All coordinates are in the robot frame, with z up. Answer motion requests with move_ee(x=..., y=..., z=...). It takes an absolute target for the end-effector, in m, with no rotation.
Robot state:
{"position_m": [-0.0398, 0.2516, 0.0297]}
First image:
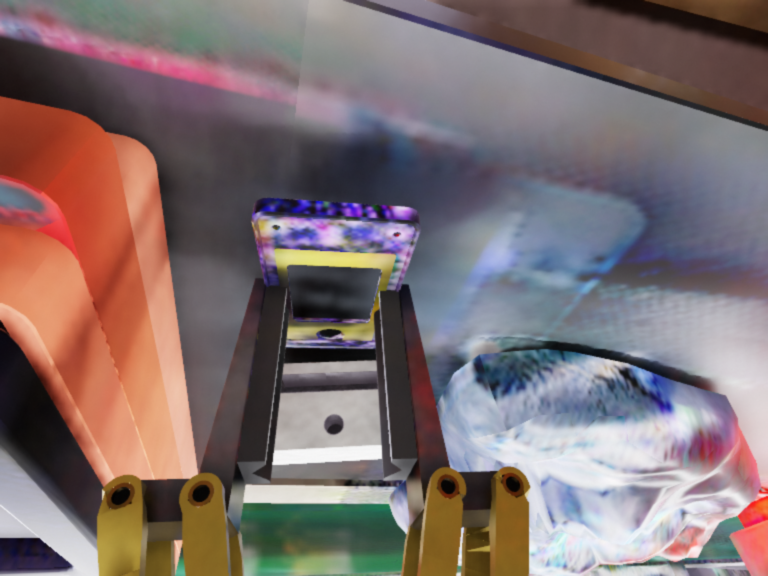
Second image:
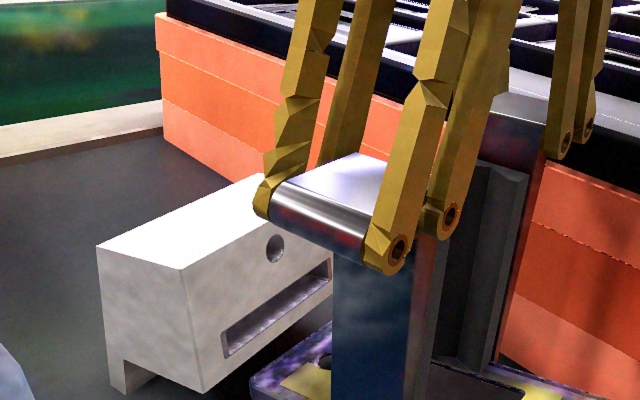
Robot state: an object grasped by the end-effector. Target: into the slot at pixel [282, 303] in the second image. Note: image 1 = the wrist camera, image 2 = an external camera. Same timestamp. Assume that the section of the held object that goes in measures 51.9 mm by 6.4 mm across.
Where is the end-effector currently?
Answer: [-0.0398, 0.2516, 0.0297]
